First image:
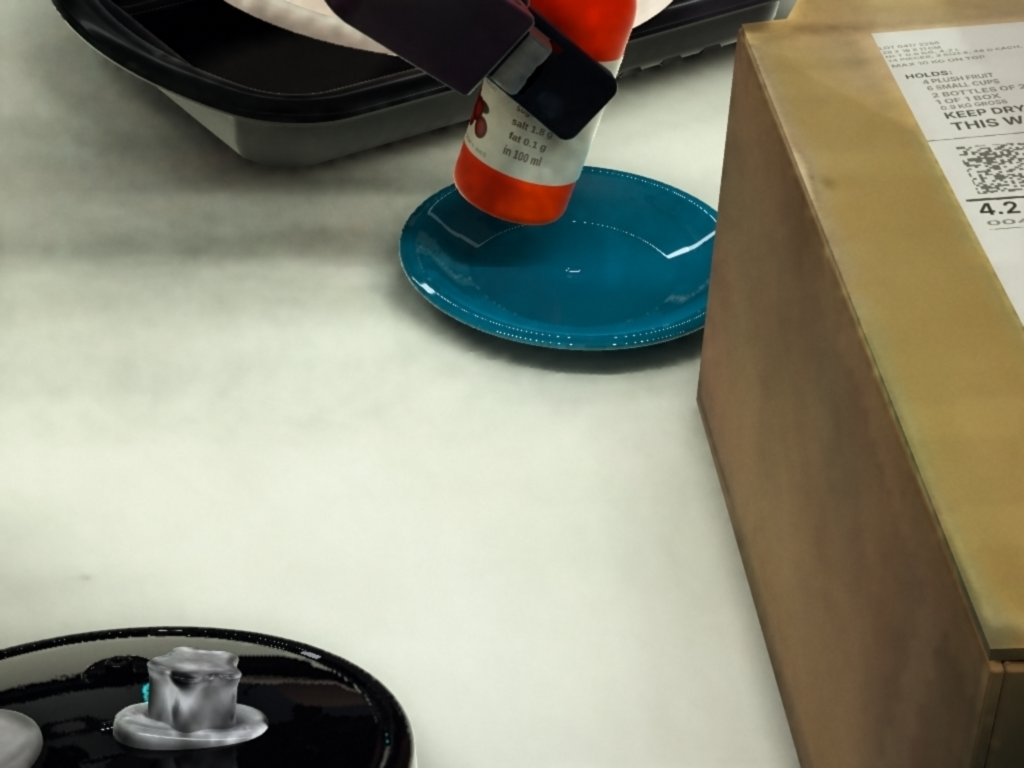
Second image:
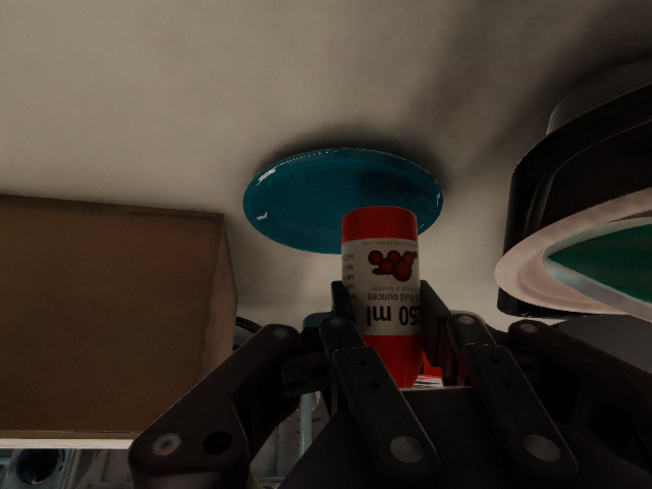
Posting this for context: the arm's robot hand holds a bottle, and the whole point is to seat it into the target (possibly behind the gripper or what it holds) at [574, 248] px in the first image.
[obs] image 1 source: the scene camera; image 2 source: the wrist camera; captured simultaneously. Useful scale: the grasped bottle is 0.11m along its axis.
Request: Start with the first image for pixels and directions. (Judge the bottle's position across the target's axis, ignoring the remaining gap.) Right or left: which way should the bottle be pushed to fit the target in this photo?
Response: It should be pushed to the right.
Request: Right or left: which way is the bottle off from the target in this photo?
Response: It's off to the left.
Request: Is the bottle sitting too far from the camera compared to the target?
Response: Yes
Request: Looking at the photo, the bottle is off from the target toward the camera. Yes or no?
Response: No
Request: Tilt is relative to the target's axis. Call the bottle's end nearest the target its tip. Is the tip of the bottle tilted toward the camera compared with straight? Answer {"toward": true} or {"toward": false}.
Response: {"toward": true}
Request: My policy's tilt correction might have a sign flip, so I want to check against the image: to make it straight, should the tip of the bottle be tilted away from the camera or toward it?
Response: The tip should be tilted away from the camera.
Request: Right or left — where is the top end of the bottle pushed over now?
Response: It is pushed over to the right.
